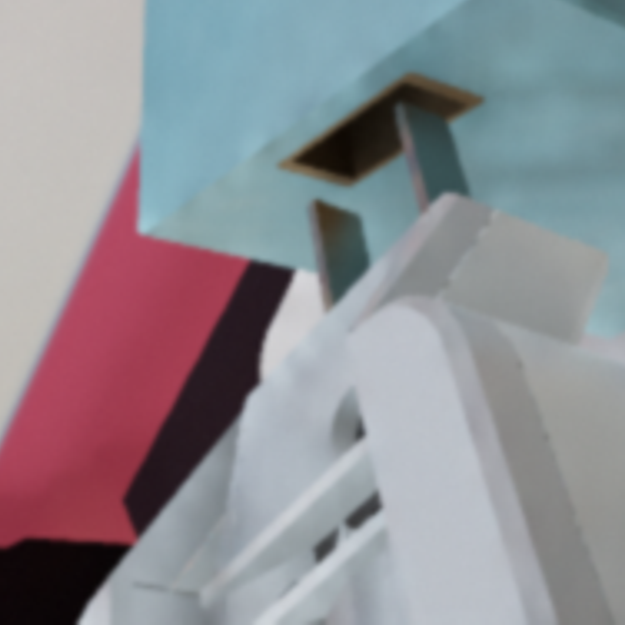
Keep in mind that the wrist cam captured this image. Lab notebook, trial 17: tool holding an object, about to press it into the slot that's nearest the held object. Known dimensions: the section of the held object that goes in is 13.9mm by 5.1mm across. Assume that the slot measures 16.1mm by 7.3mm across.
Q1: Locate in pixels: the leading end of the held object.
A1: (375, 163)
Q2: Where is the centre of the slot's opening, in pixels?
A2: (377, 133)
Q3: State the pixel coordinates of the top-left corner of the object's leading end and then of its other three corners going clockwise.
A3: (400, 98), (448, 119), (352, 223), (305, 206)
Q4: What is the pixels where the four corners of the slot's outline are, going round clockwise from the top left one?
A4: (290, 161), (404, 82), (469, 104), (354, 179)
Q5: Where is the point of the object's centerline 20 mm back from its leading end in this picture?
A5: (421, 360)
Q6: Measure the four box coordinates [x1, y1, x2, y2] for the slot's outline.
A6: [290, 82, 469, 179]
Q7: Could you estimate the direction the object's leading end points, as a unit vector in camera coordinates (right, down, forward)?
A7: [-0.18, -0.63, 0.76]
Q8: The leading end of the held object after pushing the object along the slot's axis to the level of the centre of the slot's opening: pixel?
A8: (372, 121)
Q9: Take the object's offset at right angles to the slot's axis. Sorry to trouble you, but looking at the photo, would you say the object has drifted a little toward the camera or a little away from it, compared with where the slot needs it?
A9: toward
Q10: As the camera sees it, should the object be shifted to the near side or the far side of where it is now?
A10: the far side
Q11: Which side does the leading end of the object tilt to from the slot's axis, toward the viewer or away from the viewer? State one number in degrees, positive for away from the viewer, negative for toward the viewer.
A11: 16.7
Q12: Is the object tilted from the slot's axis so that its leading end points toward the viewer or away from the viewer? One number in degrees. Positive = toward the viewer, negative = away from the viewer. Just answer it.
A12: -16.7
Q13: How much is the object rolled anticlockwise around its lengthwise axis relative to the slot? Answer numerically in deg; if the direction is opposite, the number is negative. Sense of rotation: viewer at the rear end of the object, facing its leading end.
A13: 0.3
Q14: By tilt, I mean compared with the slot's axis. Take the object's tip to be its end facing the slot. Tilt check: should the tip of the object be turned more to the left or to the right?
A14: right
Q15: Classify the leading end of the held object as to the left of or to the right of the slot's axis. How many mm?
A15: 0.4 mm left
